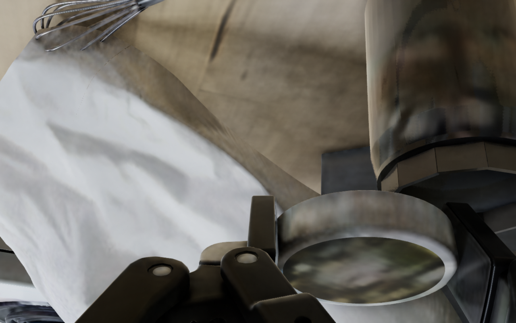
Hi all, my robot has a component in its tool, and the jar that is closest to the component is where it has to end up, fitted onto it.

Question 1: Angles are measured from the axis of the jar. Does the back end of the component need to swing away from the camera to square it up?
Yes

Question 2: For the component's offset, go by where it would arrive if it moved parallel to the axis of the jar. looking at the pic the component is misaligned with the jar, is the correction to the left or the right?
to the right
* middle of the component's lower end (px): (359, 237)
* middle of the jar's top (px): (465, 207)
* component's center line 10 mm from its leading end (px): (360, 267)
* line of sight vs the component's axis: 62 degrees
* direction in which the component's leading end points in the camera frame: [0.06, -0.81, 0.58]
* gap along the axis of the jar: 9.3 mm
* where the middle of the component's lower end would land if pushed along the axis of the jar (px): (358, 209)
